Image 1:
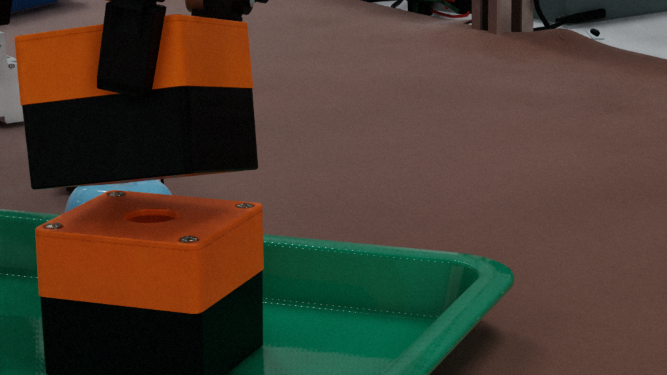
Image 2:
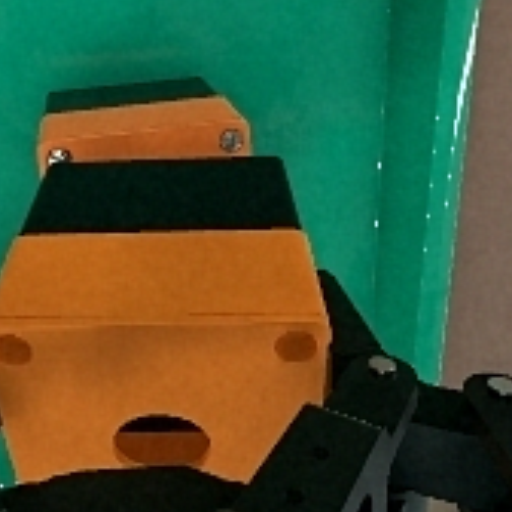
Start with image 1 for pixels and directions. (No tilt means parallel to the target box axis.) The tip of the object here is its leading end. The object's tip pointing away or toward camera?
toward
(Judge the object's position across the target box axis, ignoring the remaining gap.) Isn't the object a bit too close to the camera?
Yes
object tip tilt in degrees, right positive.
3.1
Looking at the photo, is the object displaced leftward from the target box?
Yes
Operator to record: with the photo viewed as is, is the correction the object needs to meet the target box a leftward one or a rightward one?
Rightward
